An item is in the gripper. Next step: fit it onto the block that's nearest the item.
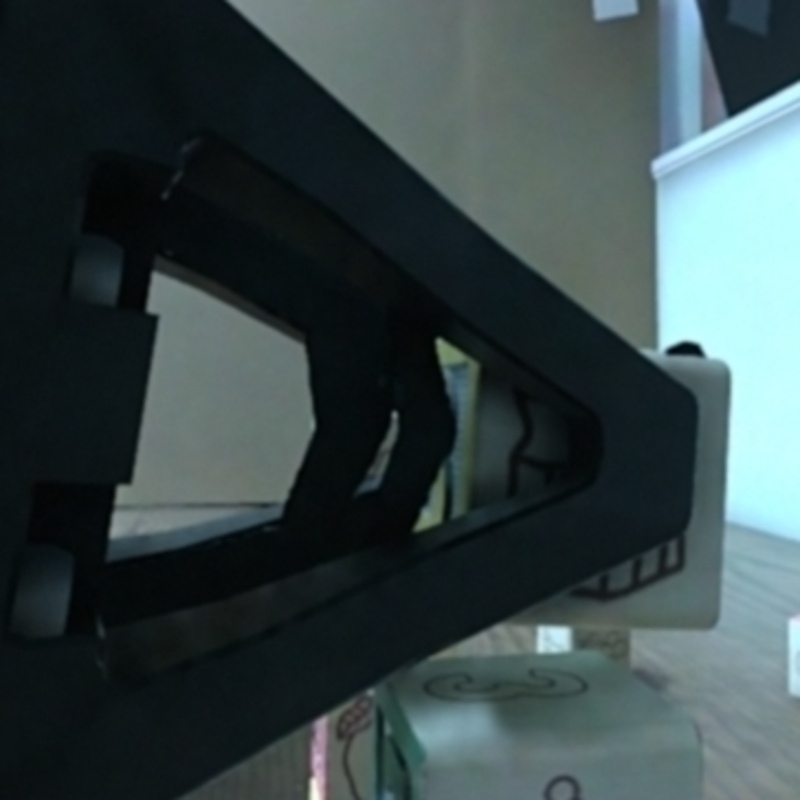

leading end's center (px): (538, 603)
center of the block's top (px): (521, 686)
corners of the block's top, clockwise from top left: (372, 657), (594, 645), (703, 722), (419, 743)
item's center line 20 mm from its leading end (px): (550, 434)
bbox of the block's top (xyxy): [372, 645, 703, 743]
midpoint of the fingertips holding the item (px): (603, 460)
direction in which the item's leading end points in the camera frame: [-0.08, 0.99, -0.10]
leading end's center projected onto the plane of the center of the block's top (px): (538, 683)
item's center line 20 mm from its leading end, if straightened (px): (539, 433)
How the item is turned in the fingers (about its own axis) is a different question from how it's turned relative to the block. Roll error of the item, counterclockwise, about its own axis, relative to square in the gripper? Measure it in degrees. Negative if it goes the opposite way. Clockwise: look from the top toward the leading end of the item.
-8
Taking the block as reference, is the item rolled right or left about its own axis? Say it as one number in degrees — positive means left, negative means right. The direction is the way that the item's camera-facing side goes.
-3
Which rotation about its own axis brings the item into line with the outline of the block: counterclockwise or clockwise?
clockwise
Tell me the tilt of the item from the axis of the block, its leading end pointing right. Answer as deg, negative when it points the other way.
-4
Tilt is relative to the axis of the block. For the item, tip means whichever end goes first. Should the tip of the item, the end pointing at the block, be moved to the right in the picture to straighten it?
Yes
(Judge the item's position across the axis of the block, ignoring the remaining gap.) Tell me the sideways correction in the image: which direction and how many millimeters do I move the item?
Left, 2.0 mm
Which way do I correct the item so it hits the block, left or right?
left
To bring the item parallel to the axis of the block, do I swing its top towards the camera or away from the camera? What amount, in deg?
towards, 3 degrees
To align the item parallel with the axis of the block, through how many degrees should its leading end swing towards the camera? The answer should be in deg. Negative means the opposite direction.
-3
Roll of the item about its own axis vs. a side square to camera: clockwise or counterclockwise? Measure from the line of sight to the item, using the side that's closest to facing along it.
counterclockwise
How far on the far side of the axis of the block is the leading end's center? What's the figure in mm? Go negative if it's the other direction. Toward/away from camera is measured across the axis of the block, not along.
1.4
